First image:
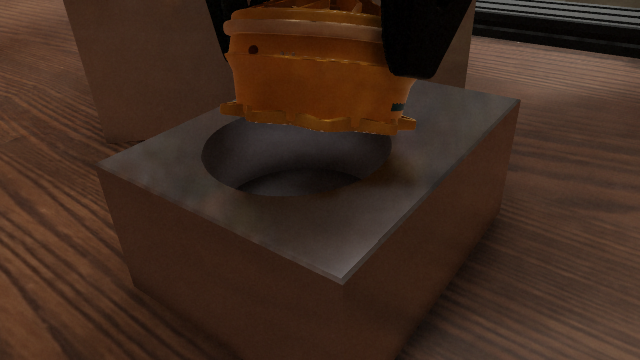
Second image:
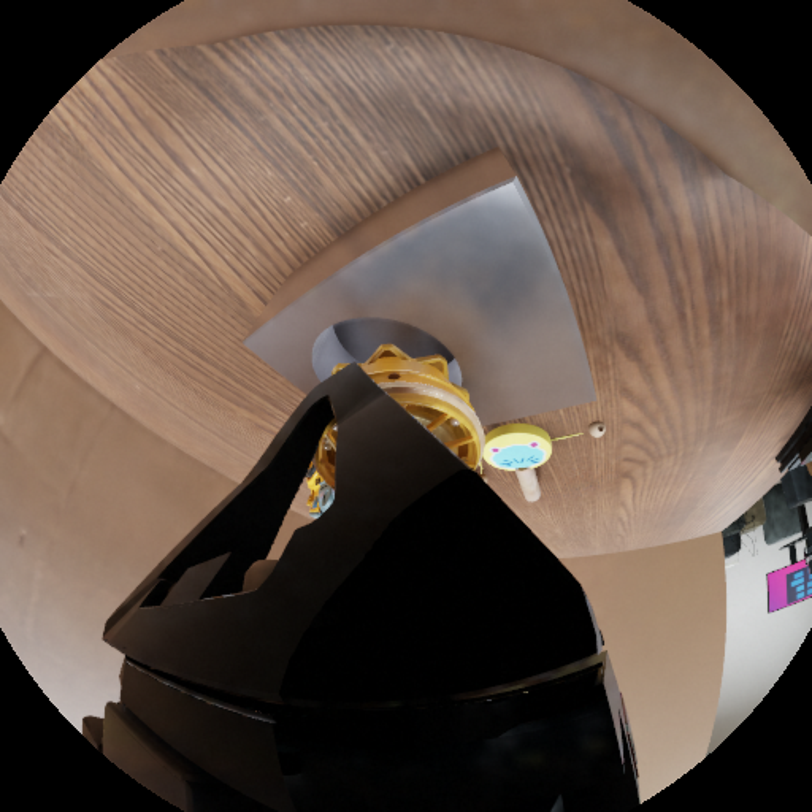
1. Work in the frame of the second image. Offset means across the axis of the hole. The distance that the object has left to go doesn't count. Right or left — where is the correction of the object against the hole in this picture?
Left
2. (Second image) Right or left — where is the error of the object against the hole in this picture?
Right
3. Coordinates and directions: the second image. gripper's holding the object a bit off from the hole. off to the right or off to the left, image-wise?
to the right
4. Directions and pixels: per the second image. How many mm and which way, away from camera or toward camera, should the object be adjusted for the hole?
4.4 mm toward the camera.
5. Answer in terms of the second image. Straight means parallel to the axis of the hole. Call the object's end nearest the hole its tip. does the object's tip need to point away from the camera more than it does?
no
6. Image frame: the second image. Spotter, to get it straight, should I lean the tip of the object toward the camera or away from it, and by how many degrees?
Toward the camera, 17°
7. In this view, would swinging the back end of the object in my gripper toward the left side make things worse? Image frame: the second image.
No
